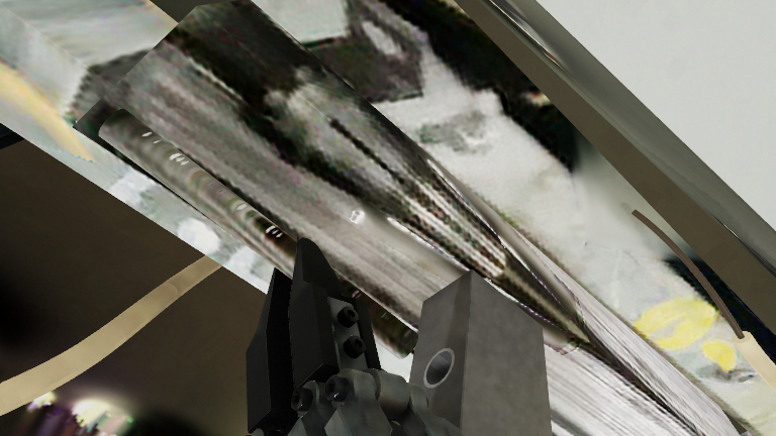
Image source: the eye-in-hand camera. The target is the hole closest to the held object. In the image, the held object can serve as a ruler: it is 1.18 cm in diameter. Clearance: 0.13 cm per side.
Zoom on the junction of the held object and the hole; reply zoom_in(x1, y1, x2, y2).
zoom_in(360, 300, 490, 430)
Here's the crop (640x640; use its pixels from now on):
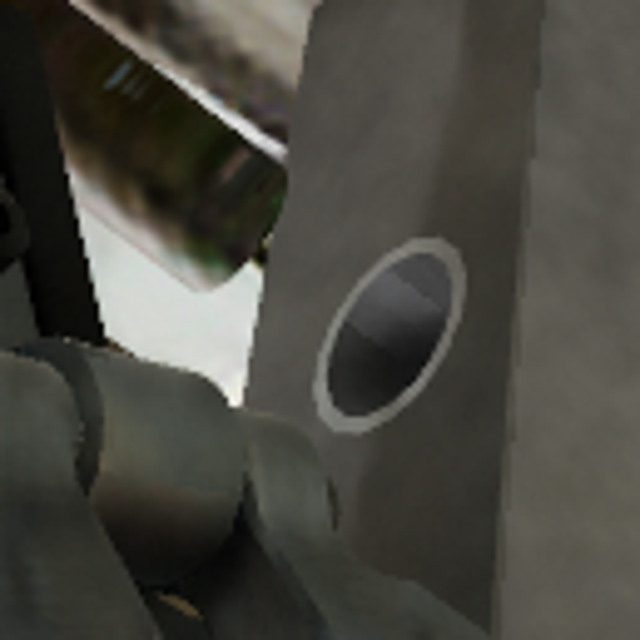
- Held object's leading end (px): (236, 226)
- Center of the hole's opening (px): (388, 333)
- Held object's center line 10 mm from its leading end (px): (138, 153)
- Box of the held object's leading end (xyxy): [185, 160, 288, 294]
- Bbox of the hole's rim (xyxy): [325, 252, 453, 416]
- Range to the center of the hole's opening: 19.6 cm
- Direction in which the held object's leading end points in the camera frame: [0.76, 0.62, 0.20]
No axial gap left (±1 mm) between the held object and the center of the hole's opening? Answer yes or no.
No
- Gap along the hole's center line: 18.0 mm
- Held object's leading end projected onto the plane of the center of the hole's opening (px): (404, 347)
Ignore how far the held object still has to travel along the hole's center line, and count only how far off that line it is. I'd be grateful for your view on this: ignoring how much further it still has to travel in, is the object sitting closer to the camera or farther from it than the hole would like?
closer
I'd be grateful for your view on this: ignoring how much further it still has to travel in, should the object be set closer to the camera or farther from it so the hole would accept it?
farther
